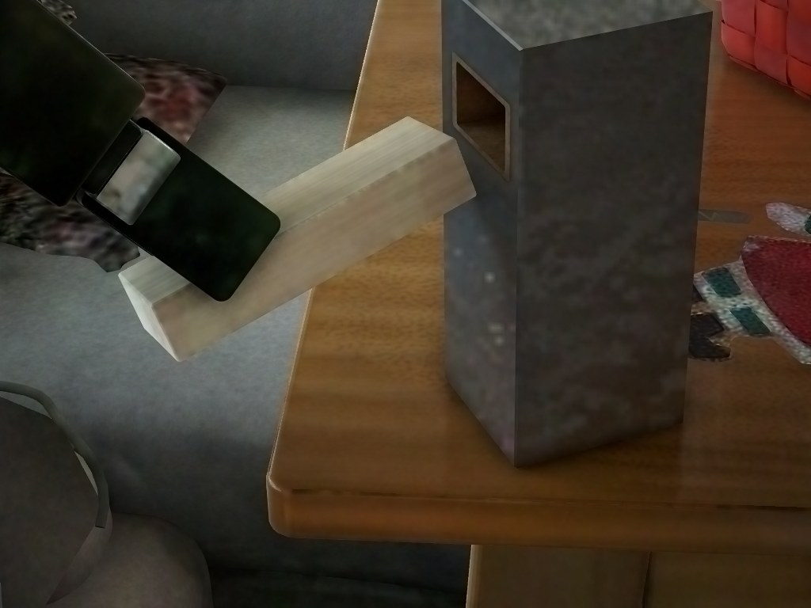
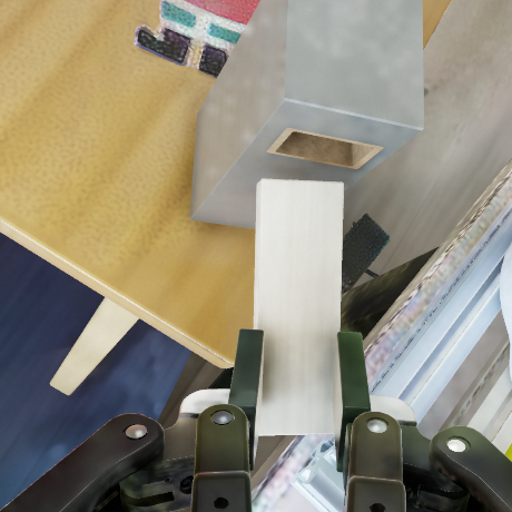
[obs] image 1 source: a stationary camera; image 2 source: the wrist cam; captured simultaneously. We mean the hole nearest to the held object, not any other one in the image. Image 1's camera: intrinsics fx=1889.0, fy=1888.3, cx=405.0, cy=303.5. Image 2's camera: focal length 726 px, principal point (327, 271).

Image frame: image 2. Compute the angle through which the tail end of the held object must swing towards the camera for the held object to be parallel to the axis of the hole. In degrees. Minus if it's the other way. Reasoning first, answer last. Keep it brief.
If it were straight, the held object would be seen about 69° from end-on
It's seen about 85° from end-on
Its tail end leans 85 - 69 = 16° farther from the camera, so its leading end points closer to the camera
Answer: 16
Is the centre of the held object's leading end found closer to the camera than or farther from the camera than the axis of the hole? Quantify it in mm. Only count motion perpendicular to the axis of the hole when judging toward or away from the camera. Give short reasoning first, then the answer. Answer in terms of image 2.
Image 2: leading end at (299, 182), hole at (324, 149)
Image 1: leading end at (442, 154), hole at (480, 115)
Let g be the gap along the axis, d the offset away from image 2's camera, and s the offset to the right in image 2
s ≈ -7.2 mm
In image 2 it looks 9.8 mm out along the axis: 0.91 g + 0.41 d + 0.01 s = 9.8
In image 1 it looks 6.7 mm across the axis (down is positive): 0.99 d + 0.13 s = 6.7
Solving: g = 7.4 mm, d = 7.7 mm
Answer: 7.7 mm farther
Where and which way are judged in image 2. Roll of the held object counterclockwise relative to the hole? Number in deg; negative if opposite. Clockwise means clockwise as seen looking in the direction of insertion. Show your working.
Across its leading end, its midline runs from (258, 180) to (339, 184)
Matched to the hole, that would run from (260, 179) to (336, 184)
So it's rolled about 12° counterclockwise
Answer: 12
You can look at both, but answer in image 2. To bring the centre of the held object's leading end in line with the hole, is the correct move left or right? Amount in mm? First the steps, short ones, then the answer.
Leading end at (299, 182), hole at (324, 149)
Gap along the axis ≈ 7.4 mm
Pushed straight in, it lands at (300, 159)
Its miss has a component of 24.0 px left
Scale that way ≈ 3.35 px/mm
Offset = 24.0 / 3.35 = 7.2 mm
Answer: 7.2 mm right
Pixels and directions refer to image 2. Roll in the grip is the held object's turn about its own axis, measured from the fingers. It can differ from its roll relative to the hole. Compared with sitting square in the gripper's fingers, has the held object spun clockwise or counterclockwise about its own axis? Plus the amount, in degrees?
7 degrees clockwise
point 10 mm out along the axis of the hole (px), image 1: (438, 124)
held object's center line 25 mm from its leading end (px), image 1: (346, 207)
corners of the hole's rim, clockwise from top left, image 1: (456, 60), (505, 107), (504, 172), (456, 123)
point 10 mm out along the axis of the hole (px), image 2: (323, 181)
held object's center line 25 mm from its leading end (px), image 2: (297, 265)
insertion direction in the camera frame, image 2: [0.02, -0.97, 0.25]
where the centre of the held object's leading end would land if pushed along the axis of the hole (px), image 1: (473, 148)
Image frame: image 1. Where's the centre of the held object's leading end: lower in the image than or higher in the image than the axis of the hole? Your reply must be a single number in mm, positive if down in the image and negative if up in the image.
6.6
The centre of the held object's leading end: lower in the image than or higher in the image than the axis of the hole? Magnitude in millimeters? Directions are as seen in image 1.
6.6 mm lower
